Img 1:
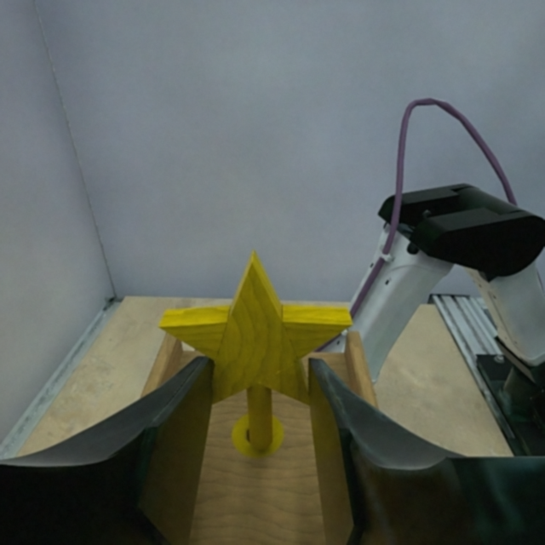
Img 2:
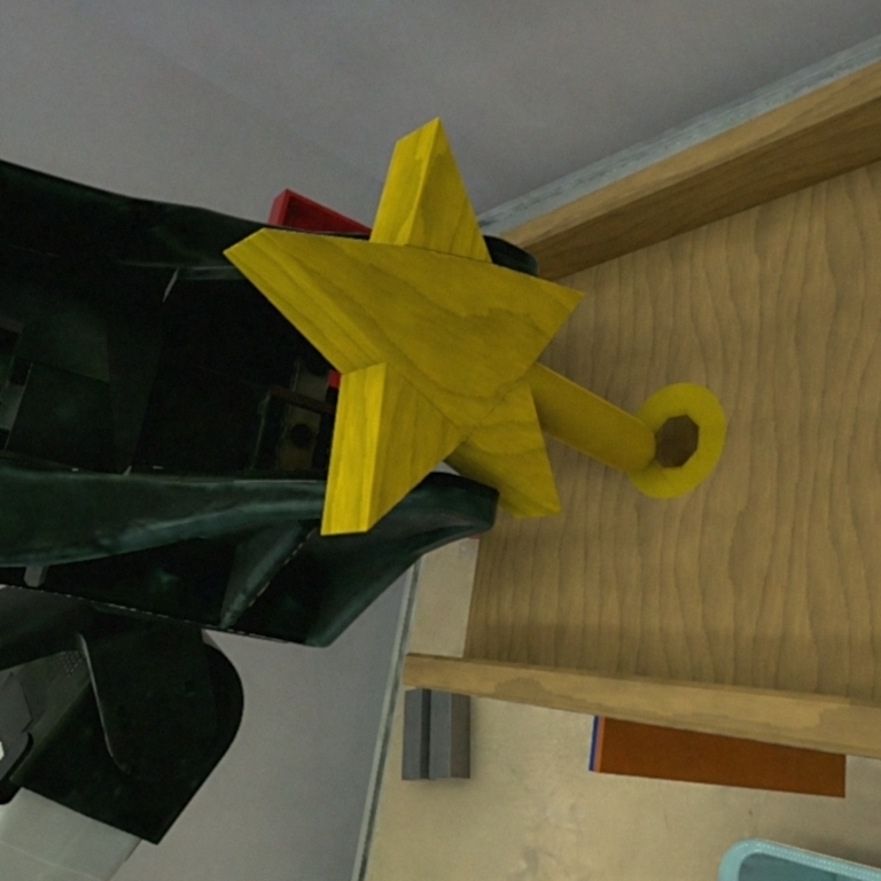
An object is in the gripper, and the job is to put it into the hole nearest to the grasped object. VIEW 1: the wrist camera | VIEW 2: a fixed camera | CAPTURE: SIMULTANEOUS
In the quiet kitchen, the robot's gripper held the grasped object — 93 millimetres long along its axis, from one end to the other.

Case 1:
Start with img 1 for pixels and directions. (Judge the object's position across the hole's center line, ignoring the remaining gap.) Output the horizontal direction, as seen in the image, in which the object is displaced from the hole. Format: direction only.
right

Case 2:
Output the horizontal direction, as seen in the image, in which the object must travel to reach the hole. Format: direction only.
left

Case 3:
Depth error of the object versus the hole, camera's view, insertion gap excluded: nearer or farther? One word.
nearer

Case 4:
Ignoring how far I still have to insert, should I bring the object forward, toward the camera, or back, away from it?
I should bring it back.

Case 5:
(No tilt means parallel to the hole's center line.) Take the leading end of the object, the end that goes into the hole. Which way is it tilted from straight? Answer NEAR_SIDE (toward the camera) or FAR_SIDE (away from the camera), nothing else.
NEAR_SIDE

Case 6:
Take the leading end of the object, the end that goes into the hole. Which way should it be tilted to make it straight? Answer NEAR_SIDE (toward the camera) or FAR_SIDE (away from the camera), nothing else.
FAR_SIDE

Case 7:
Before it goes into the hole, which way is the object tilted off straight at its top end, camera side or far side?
Far side
